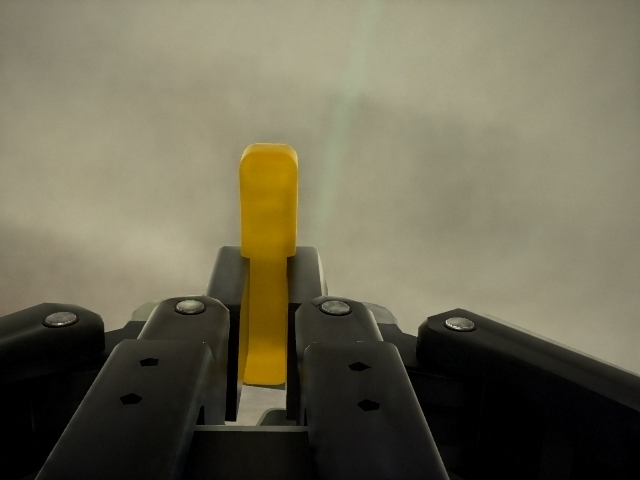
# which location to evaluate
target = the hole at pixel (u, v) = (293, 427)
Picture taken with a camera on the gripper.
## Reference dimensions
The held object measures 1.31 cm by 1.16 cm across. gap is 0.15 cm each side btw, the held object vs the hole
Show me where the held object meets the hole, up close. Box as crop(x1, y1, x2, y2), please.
crop(70, 140, 410, 480)
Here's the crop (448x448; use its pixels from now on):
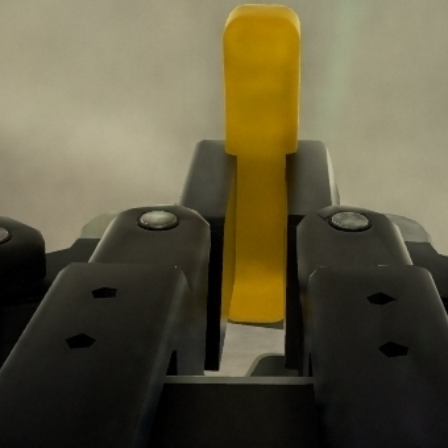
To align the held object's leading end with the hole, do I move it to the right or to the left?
Right
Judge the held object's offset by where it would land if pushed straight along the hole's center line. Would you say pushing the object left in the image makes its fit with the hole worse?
Yes
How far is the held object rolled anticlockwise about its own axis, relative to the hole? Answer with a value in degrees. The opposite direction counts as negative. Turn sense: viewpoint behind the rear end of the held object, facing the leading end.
10.7
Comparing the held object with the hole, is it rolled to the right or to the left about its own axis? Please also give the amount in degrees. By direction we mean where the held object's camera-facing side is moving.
Right, 10.7°
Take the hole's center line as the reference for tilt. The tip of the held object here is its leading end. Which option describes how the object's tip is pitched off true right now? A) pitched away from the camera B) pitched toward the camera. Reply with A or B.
A
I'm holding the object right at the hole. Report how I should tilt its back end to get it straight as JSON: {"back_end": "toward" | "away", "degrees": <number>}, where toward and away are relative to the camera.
{"back_end": "away", "degrees": 10.6}
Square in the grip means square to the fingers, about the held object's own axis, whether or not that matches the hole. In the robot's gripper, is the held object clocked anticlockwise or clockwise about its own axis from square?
Clockwise
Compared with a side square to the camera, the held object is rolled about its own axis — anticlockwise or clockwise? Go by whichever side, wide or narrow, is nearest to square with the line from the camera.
Clockwise
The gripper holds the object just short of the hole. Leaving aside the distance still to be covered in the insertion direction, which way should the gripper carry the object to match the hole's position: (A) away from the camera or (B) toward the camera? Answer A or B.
B
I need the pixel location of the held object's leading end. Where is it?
(257, 309)
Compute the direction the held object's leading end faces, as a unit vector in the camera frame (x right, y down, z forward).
[-0.04, 0.91, 0.40]
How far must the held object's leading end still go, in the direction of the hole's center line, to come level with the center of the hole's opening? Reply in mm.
8.8 mm
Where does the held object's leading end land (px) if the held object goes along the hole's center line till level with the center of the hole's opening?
(256, 357)
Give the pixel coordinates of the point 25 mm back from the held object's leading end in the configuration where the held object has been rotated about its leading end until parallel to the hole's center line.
(261, 166)
